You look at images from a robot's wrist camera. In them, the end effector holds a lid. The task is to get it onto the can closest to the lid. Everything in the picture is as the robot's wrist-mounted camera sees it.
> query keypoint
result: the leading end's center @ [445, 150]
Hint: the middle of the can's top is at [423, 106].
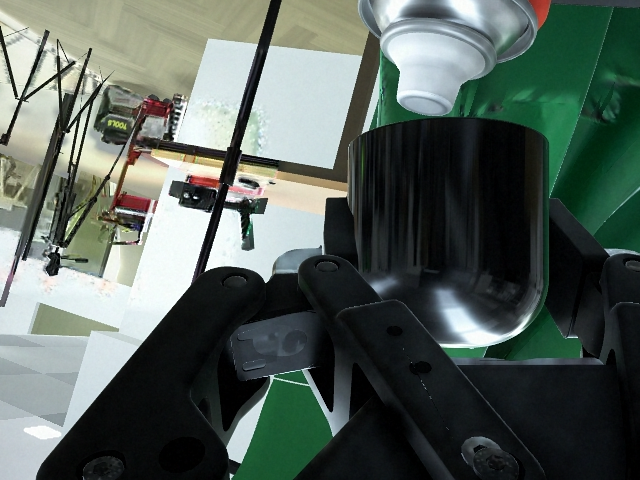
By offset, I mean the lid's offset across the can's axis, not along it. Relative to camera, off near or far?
Far
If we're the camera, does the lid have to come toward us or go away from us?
toward us
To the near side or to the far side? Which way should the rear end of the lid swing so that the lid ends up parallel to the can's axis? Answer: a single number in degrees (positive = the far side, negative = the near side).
1.7
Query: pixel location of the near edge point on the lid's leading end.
[456, 116]
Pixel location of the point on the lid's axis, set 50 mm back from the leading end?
[443, 334]
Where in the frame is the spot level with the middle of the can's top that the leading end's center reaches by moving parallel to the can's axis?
[453, 115]
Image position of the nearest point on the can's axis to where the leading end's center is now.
[414, 141]
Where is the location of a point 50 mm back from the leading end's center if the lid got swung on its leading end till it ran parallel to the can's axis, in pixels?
[401, 328]
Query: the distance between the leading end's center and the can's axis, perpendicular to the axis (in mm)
9.0 mm
